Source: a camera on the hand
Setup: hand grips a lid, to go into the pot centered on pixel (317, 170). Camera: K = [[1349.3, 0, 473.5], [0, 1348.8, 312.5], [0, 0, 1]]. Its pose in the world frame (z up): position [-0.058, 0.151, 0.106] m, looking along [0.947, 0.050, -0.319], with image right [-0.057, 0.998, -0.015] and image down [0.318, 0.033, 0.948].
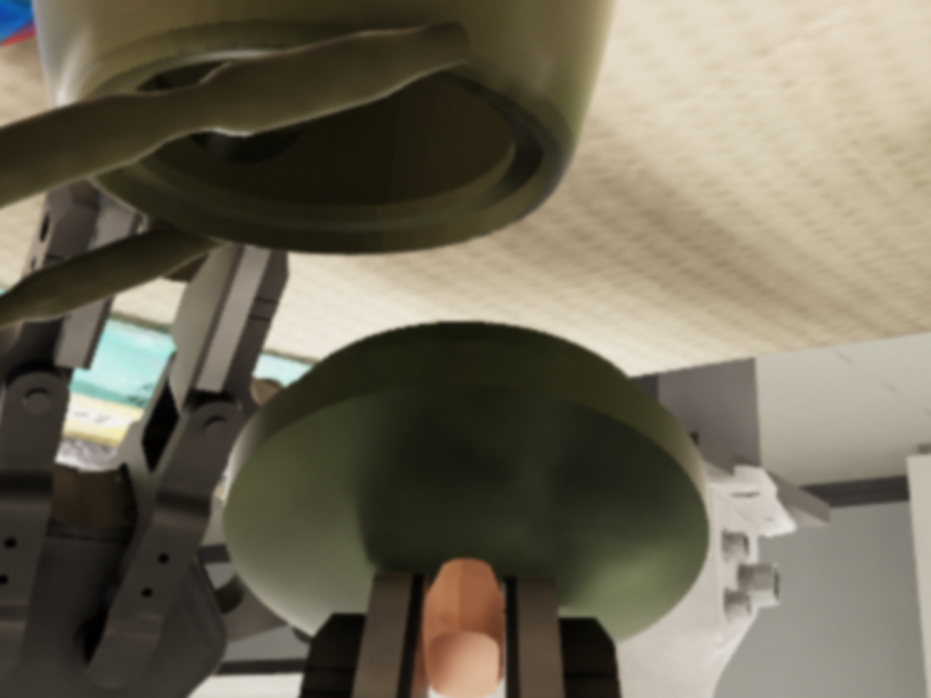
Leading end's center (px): (468,459)
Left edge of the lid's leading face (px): (271,446)
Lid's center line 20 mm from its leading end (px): (464,577)
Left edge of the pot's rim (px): (83,160)
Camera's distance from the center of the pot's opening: 20.6 cm
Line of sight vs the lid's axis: 51°
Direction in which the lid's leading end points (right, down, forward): [0.03, -0.71, 0.71]
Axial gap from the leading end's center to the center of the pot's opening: 43.2 mm
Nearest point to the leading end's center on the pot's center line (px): (301,451)
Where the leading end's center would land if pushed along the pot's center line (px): (473,182)
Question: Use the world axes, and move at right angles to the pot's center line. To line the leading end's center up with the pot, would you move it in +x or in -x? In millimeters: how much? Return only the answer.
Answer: -x, 2.1 mm
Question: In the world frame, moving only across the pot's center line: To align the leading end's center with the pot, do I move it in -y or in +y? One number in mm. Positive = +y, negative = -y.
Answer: -23.6
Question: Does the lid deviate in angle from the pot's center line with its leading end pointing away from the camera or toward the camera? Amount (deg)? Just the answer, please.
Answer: Away, 26°
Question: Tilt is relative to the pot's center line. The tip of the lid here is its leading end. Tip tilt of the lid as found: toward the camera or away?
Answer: As found, the tip is tilted 26° away from the camera.
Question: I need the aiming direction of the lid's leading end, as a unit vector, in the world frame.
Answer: [0.44, 0.04, -0.90]
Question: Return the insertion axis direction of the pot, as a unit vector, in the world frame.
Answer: [0.00, 0.00, -1.00]
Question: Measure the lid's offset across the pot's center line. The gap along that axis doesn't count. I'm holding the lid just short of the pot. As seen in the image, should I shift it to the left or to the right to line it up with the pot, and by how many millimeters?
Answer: To the left, 23.6 mm
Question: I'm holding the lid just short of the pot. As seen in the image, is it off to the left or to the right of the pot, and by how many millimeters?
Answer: To the right, 23.6 mm
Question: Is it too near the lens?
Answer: No
